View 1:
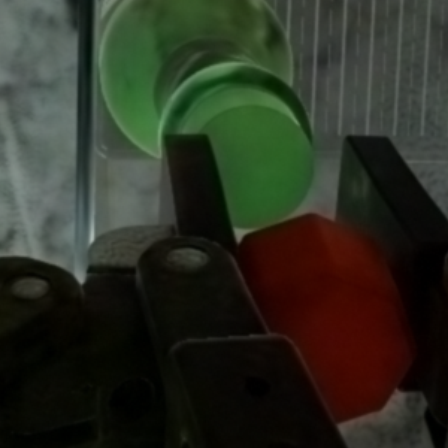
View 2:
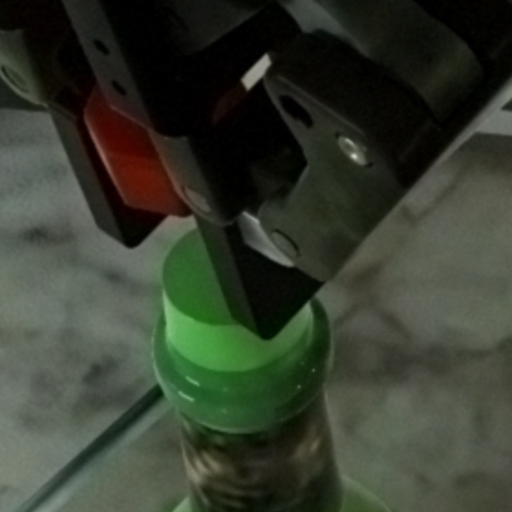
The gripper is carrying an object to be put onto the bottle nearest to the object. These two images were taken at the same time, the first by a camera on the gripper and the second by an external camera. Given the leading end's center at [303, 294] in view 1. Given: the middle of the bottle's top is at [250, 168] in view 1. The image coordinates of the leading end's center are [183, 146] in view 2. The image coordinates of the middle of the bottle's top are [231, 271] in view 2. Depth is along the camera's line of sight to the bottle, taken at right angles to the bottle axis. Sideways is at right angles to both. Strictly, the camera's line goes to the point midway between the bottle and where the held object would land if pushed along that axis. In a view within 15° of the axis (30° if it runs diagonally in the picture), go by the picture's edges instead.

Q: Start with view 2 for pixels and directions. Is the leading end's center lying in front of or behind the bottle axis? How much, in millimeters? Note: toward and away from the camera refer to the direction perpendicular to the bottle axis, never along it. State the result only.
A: 5.7 mm in front
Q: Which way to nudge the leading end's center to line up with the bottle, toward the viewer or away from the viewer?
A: Away
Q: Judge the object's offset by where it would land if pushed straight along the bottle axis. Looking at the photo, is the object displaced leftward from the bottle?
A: Yes
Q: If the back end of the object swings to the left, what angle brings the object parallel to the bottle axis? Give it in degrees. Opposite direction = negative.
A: -8.1
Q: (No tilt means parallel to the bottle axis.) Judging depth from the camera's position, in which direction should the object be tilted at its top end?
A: Away from the camera's position
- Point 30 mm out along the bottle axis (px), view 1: [284, 227]
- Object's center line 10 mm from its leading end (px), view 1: [319, 338]
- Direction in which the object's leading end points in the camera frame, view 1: [-0.03, -0.33, 0.94]
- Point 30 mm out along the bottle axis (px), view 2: [211, 143]
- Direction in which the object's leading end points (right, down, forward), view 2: [0.26, 0.48, 0.84]
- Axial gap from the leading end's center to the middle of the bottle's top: 37.0 mm
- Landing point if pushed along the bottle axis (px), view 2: [208, 303]
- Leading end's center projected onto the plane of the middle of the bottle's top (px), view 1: [259, 207]
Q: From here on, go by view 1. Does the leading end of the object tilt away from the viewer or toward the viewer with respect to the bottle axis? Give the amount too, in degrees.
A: 9.3° toward
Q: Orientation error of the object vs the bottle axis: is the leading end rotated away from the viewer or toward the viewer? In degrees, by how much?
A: 9.3° toward
